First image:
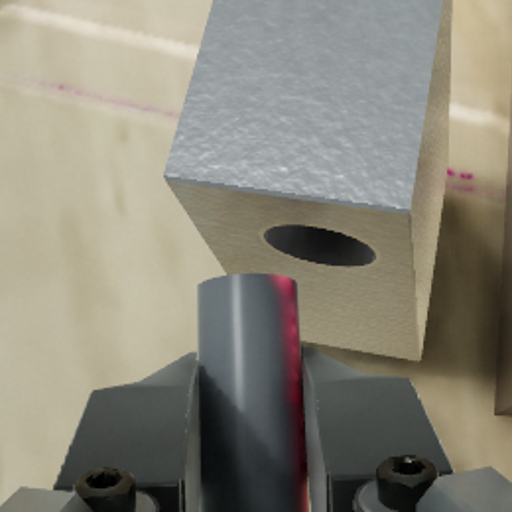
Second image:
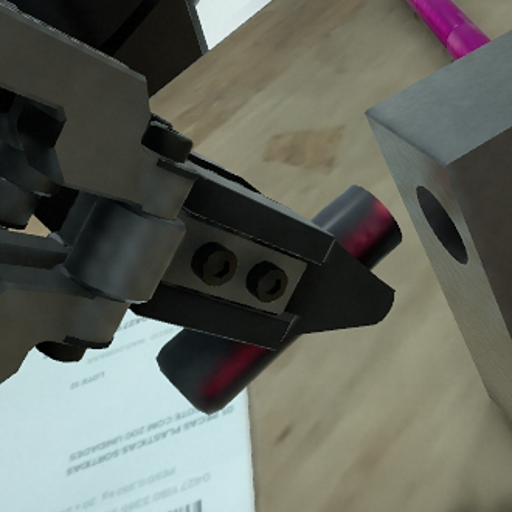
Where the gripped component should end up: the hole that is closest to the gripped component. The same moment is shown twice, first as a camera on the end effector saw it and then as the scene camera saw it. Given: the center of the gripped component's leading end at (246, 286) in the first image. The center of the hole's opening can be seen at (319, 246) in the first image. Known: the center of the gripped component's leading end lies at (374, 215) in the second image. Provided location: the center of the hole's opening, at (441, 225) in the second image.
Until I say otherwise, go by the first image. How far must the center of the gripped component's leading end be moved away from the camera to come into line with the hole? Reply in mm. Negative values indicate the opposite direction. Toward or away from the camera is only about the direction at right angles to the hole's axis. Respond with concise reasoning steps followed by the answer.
The first image: leading end at (246, 286), hole at (319, 246)
The second image: leading end at (374, 215), hole at (441, 225)
Let g be the gap along the axis, d the offset away from the first image's camera, and s the offset to the right in the first image
s ≈ -9.8 mm
In the first image it looks 8.1 mm out along the axis: 0.95 g + 0.31 d + 0.01 s = 8.1
In the second image it looks -8.8 mm across the axis (down is positive): 0.69 d + 0.72 s = -8.8
Solving: g = 9.5 mm, d = -2.5 mm
Answer: 2.5

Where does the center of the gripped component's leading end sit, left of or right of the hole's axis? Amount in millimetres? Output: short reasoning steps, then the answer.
Leading end at (246, 286), hole at (319, 246)
Gap along the axis ≈ 9.4 mm
Pushed straight in, it lands at (260, 228)
Its miss has a component of 61.8 px left
Scale that way ≈ 6.34 px/mm
Offset = 61.8 / 6.34 = 9.7 mm
Answer: 9.7 mm left

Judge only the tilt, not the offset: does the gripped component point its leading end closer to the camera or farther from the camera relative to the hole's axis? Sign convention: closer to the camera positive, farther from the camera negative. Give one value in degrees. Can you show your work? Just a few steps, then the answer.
If it were straight, the gripped component would be seen about 75° from end-on
It's seen about 76° from end-on
Its rear end leans 76 - 75 = 1° farther from the camera, so its leading end points closer to the camera
Answer: 1

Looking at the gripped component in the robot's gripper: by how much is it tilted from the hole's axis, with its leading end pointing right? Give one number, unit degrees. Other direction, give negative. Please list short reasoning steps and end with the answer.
Leading end at (246, 286)
30 mm back along its center line: (253, 499)
If it were straight, that would be at (199, 494)
The difference has a component of 54.3 px right
At about 7.21 px/mm, that's 54.3 / 7.21 = 7.5 mm
Its rear end leans asin(7.5 / 30) = 14° that way, so its leading end points left
Answer: -14
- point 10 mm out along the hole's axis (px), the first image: (307, 307)
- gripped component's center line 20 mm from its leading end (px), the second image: (300, 281)
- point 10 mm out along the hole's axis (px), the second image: (398, 251)
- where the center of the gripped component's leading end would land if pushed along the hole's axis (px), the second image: (414, 191)

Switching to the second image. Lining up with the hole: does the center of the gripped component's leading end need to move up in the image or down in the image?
down

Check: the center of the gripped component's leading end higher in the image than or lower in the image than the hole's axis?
higher
